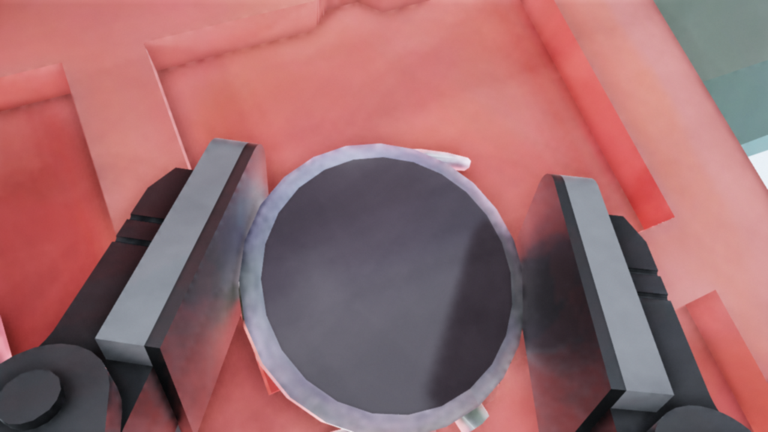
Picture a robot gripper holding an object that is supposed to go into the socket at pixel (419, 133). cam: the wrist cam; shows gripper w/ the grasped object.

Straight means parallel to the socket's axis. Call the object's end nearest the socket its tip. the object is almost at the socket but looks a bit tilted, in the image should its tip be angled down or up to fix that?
its tip should be angled up.
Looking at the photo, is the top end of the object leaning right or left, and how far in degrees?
Right, 7°
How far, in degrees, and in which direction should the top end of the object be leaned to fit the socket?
7° to the left
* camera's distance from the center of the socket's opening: 11.0 cm
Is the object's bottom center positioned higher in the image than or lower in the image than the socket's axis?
lower
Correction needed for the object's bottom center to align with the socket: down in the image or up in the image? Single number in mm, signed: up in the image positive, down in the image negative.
+34
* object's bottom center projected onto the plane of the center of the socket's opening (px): (370, 295)
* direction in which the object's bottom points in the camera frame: [-0.28, 0.33, 0.90]
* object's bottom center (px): (376, 289)
